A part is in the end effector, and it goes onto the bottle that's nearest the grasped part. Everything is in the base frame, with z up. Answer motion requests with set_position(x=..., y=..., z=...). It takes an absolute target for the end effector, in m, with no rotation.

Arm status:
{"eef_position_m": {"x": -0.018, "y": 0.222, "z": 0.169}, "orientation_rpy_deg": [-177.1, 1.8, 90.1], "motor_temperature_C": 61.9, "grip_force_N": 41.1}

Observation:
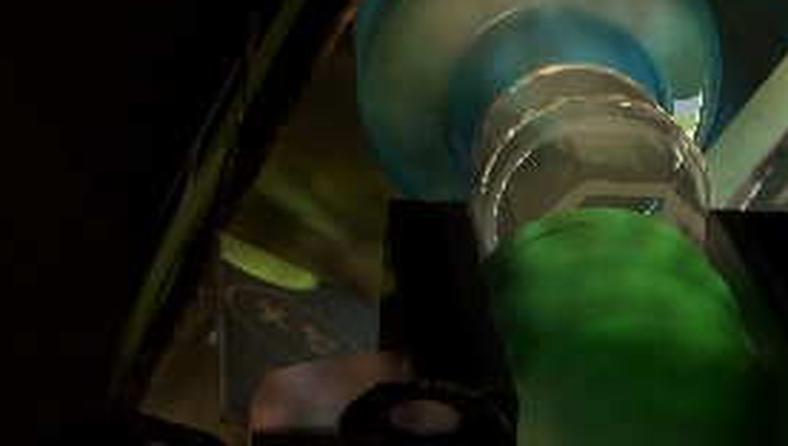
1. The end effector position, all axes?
{"x": -0.018, "y": 0.222, "z": 0.169}
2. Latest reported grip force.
41.1 N
